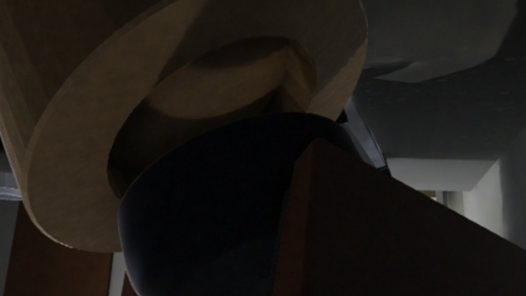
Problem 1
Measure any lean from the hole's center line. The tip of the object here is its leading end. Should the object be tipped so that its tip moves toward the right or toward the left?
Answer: Its tip should move toward the left.

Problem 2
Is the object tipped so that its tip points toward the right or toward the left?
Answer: Its tip points toward the right.

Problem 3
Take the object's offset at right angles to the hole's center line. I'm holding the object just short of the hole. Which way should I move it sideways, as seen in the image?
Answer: Right.

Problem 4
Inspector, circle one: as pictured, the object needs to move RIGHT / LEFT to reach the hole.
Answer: Right

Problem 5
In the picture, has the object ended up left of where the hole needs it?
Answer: Yes
